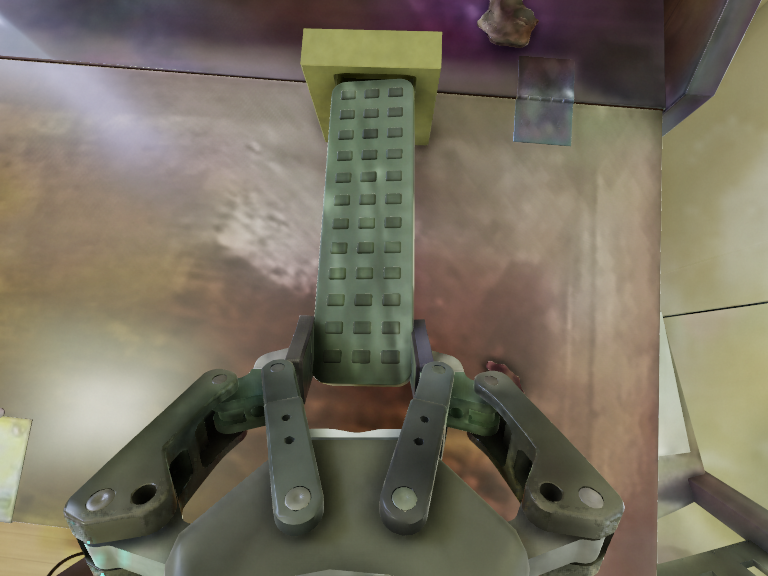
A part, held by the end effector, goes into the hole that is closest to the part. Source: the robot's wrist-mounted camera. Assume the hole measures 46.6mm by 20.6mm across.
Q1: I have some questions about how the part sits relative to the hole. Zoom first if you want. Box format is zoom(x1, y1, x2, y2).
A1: zoom(220, 0, 660, 440)
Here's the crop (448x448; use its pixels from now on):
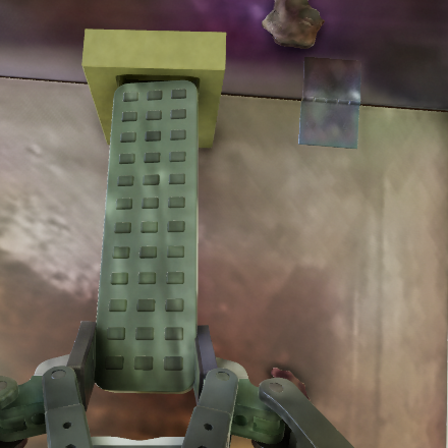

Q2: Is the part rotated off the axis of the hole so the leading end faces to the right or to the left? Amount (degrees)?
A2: 1° left

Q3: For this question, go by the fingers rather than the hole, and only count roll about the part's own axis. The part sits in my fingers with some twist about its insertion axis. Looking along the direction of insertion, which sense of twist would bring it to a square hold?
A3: Clockwise

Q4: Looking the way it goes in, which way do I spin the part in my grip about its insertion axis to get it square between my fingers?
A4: Clockwise

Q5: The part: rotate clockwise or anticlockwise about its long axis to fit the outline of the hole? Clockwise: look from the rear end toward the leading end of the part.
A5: clockwise

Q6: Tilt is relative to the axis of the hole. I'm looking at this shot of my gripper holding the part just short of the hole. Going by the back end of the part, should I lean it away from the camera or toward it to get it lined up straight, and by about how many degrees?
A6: Away from the camera, 8°

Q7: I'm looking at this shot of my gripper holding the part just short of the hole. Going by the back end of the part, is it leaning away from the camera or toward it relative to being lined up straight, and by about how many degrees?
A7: Toward the camera, 8°
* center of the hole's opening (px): x=158, y=87
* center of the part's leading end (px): x=157, y=93
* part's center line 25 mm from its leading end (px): x=155, y=130
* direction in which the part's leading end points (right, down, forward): [0.02, -0.96, 0.29]
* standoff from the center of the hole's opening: 3.1 mm
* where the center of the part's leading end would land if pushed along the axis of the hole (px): x=157, y=88
